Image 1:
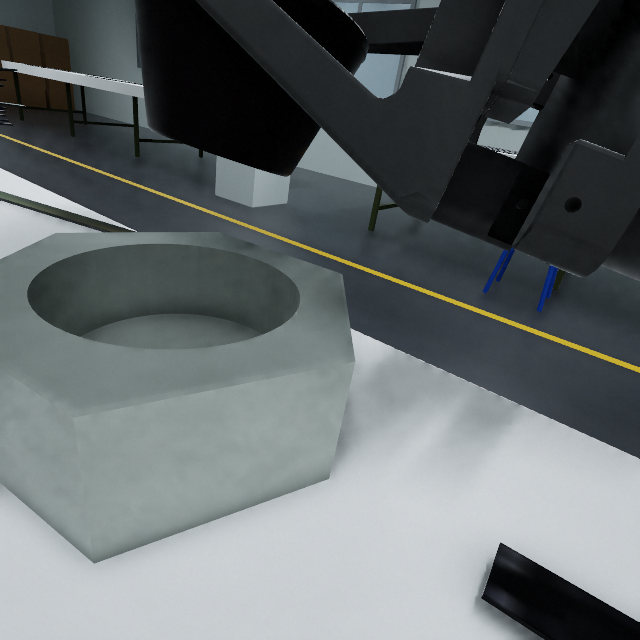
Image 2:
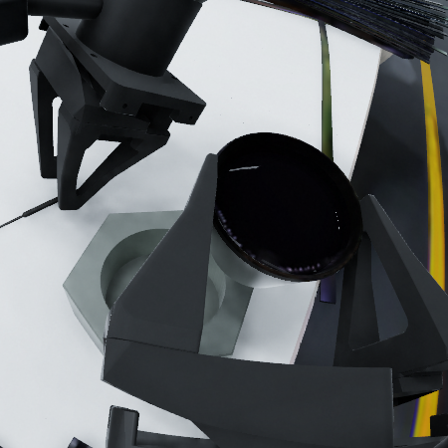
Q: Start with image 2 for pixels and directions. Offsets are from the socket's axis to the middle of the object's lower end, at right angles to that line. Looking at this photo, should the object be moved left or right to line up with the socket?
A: It should be moved left.
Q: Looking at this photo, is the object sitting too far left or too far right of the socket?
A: It's sitting too far right.
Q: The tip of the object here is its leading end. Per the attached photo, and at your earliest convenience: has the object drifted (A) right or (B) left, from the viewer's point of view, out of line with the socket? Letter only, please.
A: A
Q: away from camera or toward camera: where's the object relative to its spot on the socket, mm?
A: away from camera, 13 mm
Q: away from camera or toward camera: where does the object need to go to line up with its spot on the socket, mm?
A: toward camera, 13 mm
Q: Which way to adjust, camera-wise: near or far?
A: Near.
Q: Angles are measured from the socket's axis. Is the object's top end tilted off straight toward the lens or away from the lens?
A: Toward the lens, 7 degrees.
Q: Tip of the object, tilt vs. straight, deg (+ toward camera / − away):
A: -7°
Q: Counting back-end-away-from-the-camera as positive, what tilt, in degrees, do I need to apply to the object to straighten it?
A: 7 degrees
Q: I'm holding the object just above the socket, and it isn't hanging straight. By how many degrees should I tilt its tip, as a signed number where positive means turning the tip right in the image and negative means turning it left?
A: 10°
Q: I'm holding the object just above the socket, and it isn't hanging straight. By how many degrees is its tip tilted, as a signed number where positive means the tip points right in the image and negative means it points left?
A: -10°
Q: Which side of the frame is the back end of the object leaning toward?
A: Right
